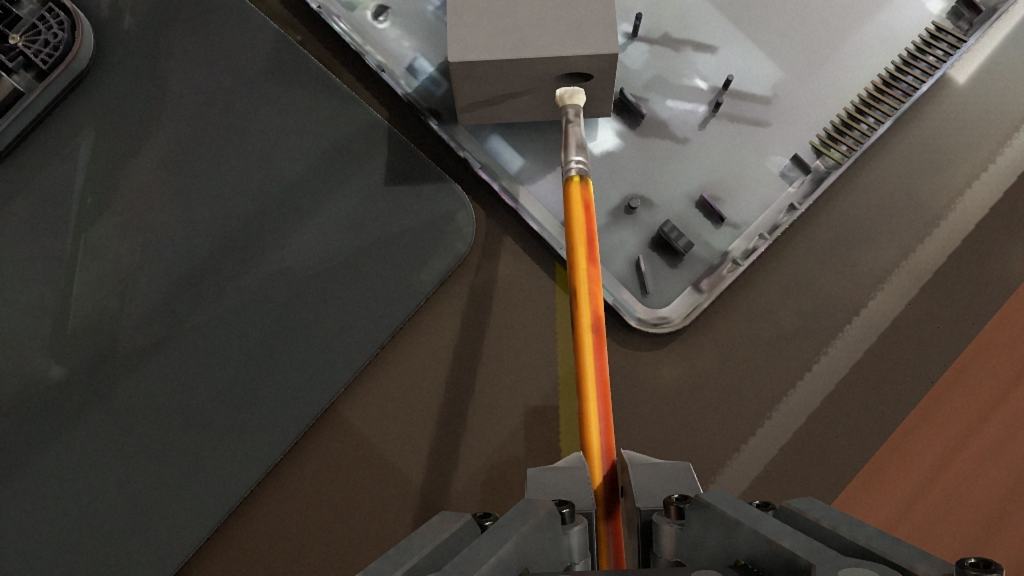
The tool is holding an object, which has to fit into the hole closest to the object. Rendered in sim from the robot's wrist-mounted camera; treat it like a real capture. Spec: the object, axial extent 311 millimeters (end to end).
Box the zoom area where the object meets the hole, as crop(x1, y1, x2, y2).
crop(480, 20, 650, 190)
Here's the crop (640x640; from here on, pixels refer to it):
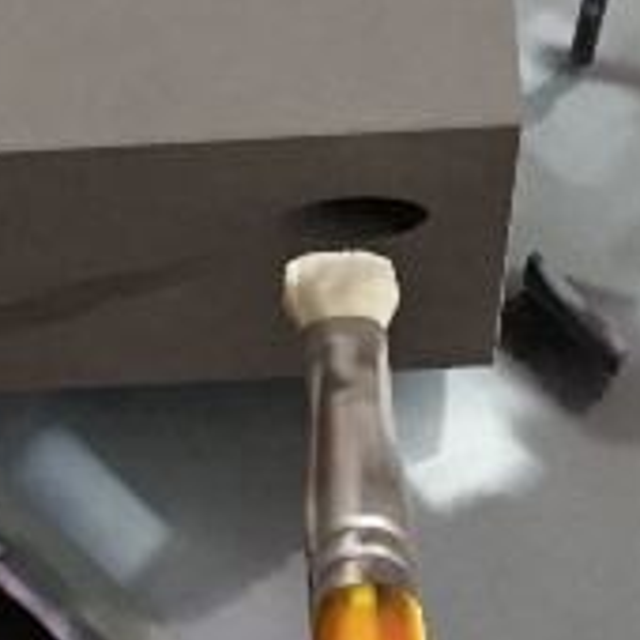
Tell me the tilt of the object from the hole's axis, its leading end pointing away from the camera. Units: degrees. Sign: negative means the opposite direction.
18
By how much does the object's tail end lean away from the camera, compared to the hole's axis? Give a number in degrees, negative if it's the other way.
-18
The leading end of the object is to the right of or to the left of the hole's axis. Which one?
left
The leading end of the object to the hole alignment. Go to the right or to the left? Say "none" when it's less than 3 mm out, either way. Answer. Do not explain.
none
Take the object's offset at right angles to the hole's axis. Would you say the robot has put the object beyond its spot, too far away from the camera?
No
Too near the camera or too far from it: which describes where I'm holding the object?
Too near the camera.
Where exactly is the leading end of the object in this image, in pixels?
[337, 254]
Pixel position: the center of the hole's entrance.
[352, 219]
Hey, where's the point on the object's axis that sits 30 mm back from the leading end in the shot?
[356, 495]
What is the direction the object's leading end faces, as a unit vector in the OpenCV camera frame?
[-0.01, -0.78, 0.63]
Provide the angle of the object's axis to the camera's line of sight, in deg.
40°
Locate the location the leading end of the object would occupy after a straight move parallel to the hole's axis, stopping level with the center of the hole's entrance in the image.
[334, 209]
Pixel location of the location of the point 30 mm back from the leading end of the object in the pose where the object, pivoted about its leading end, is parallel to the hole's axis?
[359, 565]
